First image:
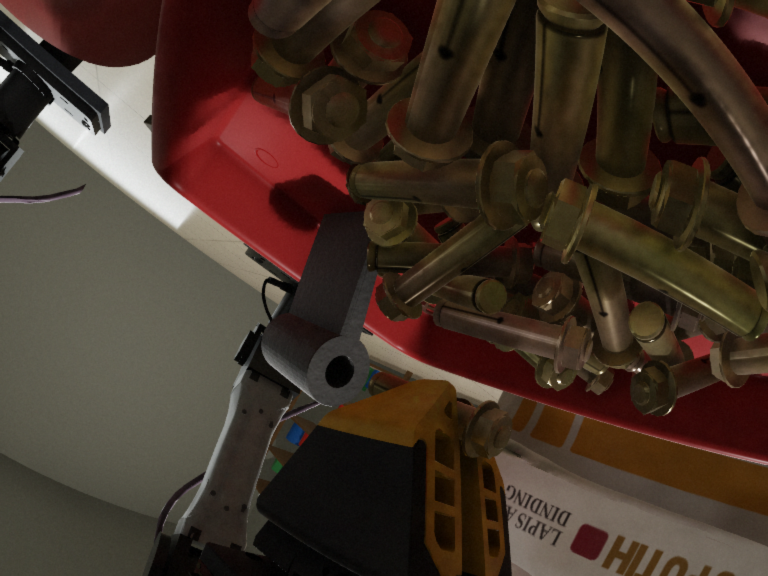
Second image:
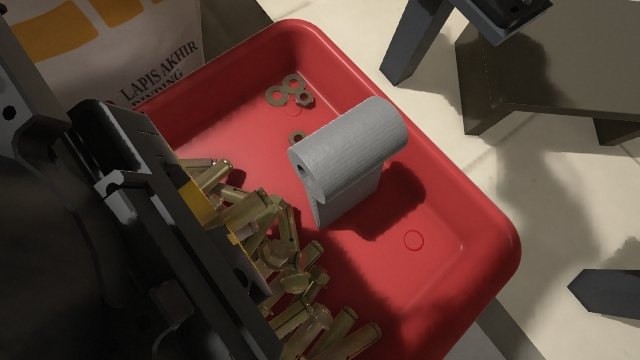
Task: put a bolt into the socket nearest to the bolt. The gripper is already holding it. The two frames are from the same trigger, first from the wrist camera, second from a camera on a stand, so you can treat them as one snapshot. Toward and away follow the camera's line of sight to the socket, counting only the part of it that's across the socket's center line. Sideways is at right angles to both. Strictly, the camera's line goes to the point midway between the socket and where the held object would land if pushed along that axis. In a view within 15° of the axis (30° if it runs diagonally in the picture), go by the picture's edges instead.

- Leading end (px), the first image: [378, 384]
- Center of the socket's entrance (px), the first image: [340, 371]
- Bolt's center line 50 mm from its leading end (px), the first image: [478, 427]
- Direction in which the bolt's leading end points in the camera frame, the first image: [-0.63, -0.09, 0.77]
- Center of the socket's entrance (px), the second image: [305, 177]
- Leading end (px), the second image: [267, 194]
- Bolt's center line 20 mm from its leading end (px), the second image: [232, 218]
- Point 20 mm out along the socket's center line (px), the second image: [272, 199]
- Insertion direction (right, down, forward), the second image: [0.80, -0.55, 0.23]
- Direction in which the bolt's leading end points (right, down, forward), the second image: [0.80, -0.57, 0.21]
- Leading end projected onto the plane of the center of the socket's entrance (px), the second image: [301, 172]
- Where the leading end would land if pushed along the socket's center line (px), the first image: [349, 369]

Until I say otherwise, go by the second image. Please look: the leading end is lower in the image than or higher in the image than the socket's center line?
Higher

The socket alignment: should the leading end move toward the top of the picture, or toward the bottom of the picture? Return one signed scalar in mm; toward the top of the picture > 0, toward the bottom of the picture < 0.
-3.2

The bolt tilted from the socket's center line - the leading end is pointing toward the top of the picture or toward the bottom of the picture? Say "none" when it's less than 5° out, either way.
none

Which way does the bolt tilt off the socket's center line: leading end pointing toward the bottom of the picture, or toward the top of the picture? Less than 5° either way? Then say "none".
none

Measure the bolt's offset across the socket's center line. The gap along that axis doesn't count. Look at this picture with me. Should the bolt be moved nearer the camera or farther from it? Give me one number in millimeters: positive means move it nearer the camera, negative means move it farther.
+3.9 mm

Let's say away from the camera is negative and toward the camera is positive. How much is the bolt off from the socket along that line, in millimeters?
-3.9 mm

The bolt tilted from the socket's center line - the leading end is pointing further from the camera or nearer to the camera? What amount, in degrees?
Nearer, 1.4°

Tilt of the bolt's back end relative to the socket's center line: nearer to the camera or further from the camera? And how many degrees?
Further, 1.4°

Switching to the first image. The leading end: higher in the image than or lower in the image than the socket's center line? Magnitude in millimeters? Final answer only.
Higher, 3.1 mm

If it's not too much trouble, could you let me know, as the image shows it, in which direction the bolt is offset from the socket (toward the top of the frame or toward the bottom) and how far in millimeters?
Toward the top of the frame, 3.1 mm
